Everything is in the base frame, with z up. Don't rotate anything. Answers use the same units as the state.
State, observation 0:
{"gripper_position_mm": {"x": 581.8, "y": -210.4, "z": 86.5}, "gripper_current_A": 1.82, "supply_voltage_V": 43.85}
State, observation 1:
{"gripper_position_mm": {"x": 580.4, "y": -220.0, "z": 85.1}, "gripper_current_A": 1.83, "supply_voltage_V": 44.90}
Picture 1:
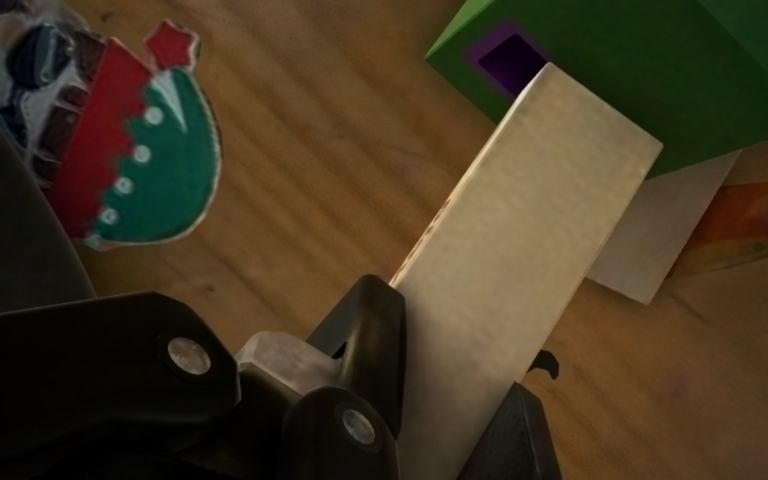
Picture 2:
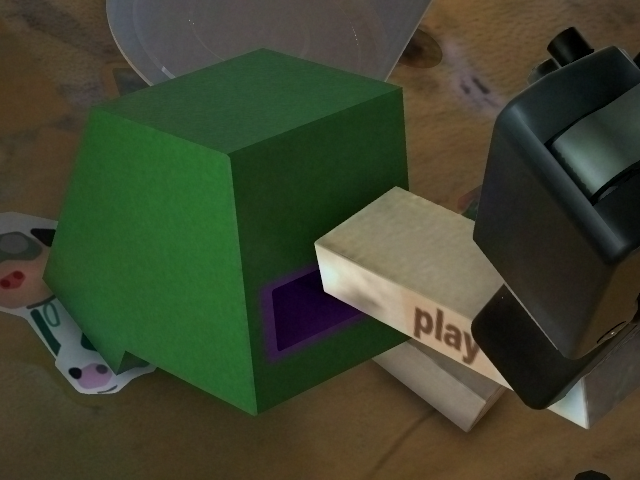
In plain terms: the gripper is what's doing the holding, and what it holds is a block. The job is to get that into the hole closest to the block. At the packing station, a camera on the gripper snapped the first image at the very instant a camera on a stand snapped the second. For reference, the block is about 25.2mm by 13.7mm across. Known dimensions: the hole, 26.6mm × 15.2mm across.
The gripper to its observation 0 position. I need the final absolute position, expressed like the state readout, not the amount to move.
{"x": 581.8, "y": -210.4, "z": 86.5}

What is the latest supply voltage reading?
44.90 V
